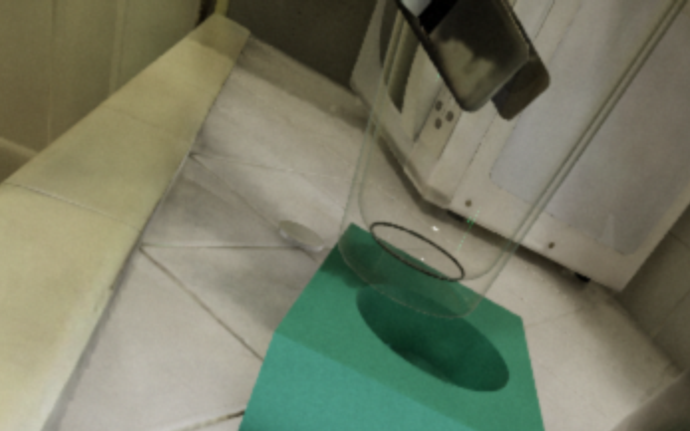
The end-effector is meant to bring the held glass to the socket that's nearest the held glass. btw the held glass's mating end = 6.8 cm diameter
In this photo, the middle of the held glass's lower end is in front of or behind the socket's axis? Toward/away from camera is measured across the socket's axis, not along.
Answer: behind

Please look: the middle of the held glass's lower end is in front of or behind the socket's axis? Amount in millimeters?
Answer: 16.9 mm behind

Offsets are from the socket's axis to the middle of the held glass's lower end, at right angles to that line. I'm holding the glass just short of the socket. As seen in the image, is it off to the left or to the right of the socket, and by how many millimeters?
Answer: To the left, 22.2 mm
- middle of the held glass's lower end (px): (405, 278)
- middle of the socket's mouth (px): (435, 334)
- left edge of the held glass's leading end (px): (341, 243)
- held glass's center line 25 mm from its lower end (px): (432, 221)
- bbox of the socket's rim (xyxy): [356, 284, 509, 391]
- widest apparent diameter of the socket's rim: 175 px
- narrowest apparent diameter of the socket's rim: 66 px
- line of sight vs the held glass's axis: 72°
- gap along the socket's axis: 7.9 mm
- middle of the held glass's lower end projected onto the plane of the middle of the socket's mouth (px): (397, 295)
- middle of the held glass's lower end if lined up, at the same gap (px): (445, 318)
